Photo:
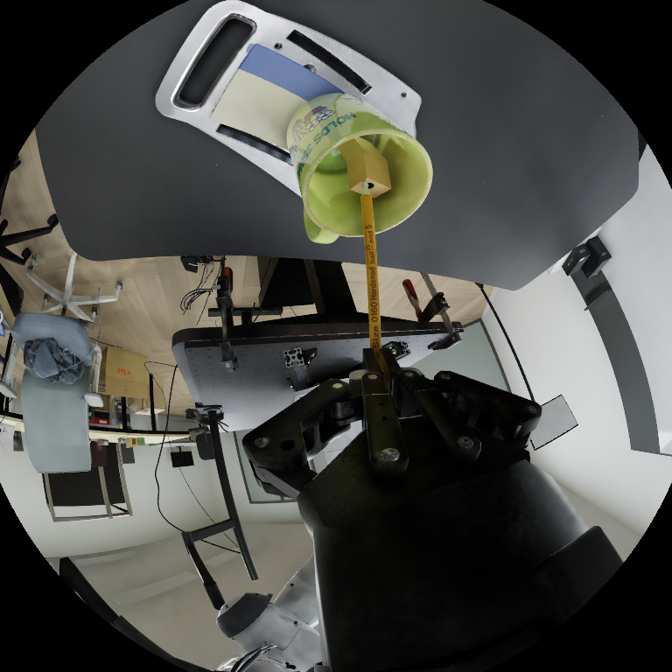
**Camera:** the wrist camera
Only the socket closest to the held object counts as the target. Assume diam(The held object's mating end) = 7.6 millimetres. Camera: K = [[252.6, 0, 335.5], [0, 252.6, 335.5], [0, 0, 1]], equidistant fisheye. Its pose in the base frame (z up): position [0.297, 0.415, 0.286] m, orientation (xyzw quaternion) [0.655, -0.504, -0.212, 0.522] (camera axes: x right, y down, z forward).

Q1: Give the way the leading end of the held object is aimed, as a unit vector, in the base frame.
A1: [0.51, 0.05, -0.86]
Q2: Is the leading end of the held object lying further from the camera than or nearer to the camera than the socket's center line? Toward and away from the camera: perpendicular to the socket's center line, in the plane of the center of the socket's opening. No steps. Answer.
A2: nearer
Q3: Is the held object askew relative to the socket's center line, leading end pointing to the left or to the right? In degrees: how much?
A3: 0 deg
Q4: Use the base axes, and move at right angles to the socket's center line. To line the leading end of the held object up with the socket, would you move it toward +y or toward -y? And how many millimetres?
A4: 6.3 mm -y
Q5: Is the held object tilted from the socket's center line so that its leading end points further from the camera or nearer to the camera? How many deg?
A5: 6 deg nearer
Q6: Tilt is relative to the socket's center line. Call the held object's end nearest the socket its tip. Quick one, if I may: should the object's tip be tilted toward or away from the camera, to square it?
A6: Away
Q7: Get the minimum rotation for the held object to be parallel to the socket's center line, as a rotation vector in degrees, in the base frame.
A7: [-3, 5, -1]
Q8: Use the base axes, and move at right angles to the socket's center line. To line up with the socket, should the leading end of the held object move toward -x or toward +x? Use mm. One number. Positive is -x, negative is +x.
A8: 4.4
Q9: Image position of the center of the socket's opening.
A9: [367, 185]
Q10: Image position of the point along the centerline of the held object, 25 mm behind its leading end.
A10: [367, 213]
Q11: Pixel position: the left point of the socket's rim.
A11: [362, 186]
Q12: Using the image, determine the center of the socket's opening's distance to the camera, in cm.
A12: 19.7 cm
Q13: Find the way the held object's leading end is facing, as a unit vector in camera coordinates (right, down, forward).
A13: [-0.06, -0.99, -0.12]
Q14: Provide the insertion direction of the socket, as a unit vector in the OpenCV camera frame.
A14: [-0.05, -1.00, -0.02]
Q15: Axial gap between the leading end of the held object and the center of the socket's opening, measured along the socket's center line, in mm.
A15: 1.9 mm
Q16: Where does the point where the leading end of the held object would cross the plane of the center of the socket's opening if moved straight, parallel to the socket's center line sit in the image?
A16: [364, 180]
